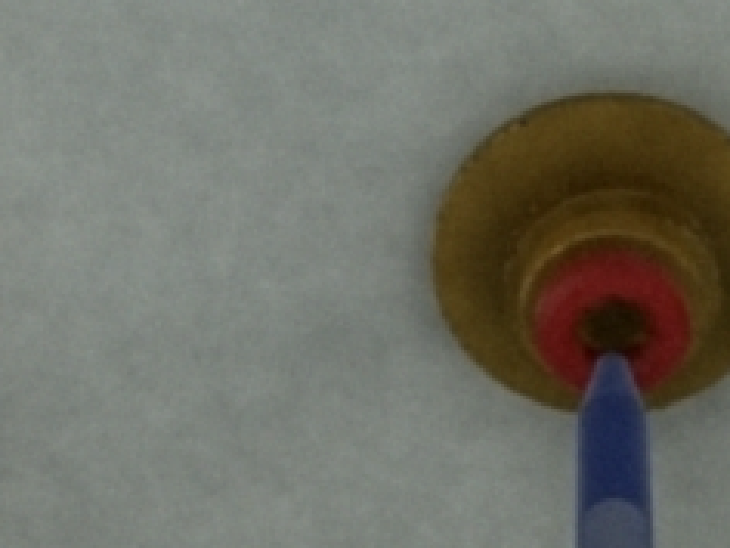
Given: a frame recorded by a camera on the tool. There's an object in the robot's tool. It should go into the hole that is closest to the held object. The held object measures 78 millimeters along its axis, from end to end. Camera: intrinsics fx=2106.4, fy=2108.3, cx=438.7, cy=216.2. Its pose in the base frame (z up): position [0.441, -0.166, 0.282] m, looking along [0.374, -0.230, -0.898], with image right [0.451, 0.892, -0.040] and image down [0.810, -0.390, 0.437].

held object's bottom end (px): (611, 365)
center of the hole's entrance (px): (613, 337)
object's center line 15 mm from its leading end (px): (613, 446)
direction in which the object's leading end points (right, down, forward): [0.06, -0.51, 0.86]
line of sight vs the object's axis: 35°
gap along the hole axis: 8.3 mm
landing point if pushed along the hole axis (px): (609, 329)
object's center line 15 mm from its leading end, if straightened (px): (616, 436)
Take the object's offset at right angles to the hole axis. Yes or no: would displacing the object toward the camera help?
No
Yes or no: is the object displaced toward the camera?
Yes
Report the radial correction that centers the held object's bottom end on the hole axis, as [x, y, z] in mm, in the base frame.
[1.2, -0.1, 0.0]
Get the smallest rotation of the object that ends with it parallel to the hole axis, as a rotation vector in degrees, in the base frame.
[-3, -4, 0]
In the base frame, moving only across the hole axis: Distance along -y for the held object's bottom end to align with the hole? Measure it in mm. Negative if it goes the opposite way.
0.1
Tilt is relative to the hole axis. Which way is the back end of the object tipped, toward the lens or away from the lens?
Away from the lens
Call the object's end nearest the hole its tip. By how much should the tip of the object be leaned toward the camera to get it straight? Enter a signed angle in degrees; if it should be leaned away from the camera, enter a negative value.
-5°
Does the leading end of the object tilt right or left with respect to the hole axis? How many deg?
2° right
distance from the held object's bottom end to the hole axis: 1.2 mm
